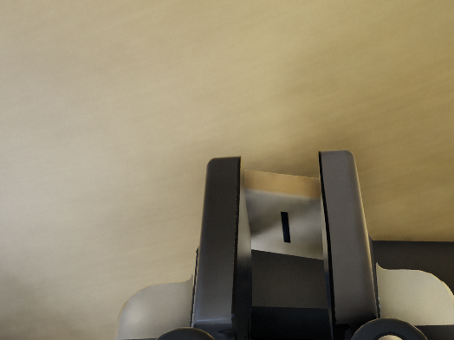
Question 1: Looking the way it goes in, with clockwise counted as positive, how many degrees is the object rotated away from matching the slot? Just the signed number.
+8
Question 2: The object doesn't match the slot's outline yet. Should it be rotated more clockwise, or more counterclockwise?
It should be rotated more counterclockwise.
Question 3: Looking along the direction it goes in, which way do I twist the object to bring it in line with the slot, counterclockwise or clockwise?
Twist it 8° counterclockwise.
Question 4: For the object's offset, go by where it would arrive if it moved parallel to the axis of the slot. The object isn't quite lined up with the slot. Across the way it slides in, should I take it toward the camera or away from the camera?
toward
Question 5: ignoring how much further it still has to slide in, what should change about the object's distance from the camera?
make it closer
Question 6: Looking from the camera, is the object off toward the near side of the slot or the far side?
Far side
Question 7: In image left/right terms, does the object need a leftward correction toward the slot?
Yes
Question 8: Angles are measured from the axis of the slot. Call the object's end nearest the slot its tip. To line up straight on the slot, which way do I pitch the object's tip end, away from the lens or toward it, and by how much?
Toward the lens, 4°
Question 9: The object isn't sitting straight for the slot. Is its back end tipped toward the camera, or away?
Toward
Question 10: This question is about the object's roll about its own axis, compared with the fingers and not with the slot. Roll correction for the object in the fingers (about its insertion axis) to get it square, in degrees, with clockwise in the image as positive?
-14°
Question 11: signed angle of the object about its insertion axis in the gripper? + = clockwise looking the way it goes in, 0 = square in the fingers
+14°
